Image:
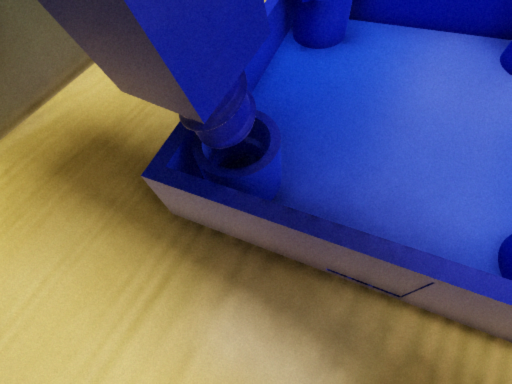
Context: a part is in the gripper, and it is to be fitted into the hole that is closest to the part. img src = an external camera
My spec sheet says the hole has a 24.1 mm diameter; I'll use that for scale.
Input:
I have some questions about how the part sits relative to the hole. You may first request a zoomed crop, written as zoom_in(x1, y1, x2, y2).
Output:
zoom_in(70, 0, 340, 270)
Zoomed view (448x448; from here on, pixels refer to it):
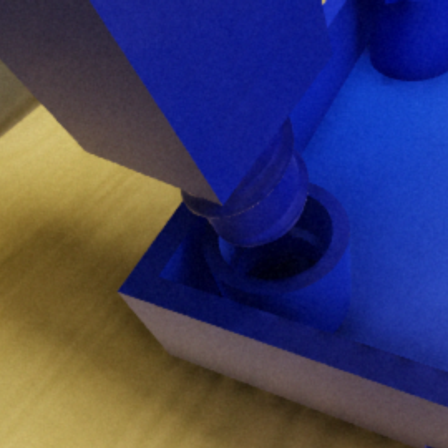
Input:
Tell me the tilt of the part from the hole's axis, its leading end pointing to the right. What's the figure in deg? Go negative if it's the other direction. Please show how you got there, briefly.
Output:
Leading end at (259, 206)
30 mm back along its center line: (189, 77)
If it were straight, that would be at (221, 60)
The difference has a component of 34.7 px to the left
At about 6.92 px/mm, that's 34.7 / 6.92 = 5.0 mm
Its top leans asin(5.0 / 30) = 10° that way, so its leading end points to the right
Answer: 10
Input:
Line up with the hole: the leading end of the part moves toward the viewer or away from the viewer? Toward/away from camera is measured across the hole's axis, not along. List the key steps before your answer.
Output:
Leading end at (259, 206), hole at (275, 232)
Gap along the axis ≈ 6.1 mm
Pushed straight in, it lands at (264, 227)
Its miss has a component of 7.7 px away from the viewer
Scale that way ≈ 3.56 px/mm
Offset = 7.7 / 3.56 = 2.2 mm
Answer: toward
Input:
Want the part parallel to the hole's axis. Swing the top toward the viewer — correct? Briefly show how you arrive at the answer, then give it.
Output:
If it were straight, the part would be seen about 45° from end-on
It's seen about 43° from end-on
Its top leans 45 - 43 = 2° toward the viewer, so its leading end points away from the viewer
Answer: no
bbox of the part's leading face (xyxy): [213, 167, 307, 250]
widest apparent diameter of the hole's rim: 116 px
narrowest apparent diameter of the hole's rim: 88 px
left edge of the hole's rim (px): (218, 245)
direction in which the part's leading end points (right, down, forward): [0.24, 0.40, 0.88]
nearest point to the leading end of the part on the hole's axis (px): (270, 212)
